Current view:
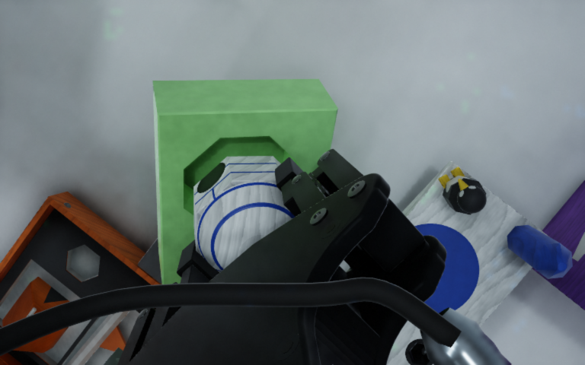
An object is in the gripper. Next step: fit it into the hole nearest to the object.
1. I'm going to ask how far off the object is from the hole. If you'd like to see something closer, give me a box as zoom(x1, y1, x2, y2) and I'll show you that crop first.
zoom(170, 110, 360, 300)
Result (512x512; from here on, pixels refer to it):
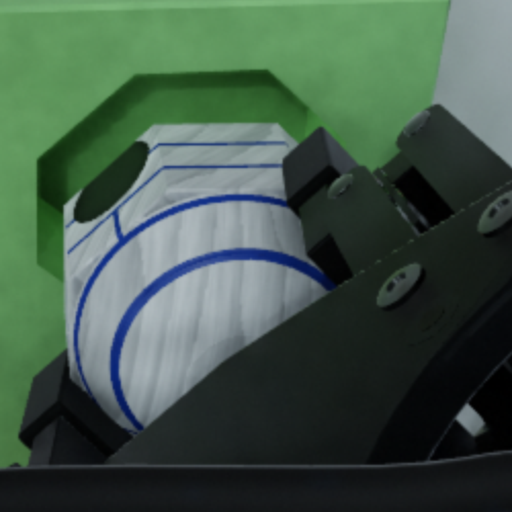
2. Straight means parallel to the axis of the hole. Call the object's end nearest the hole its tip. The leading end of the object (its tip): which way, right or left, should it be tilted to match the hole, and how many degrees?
Left, 2°
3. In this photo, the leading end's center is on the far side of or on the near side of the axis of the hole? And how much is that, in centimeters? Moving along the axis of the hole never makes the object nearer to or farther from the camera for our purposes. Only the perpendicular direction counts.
0.20 cm to the far side
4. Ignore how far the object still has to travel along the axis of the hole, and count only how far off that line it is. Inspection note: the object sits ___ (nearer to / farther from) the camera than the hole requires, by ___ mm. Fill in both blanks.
Farther from, 2.0 mm
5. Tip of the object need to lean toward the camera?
Yes
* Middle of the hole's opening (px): (192, 203)
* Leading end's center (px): (210, 254)
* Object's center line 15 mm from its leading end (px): (224, 312)
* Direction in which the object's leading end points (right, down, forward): [-0.19, -0.45, 0.87]
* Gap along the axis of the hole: 0.91 cm
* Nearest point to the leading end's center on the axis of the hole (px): (205, 243)
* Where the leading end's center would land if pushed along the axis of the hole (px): (197, 213)
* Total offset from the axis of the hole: 0.20 cm
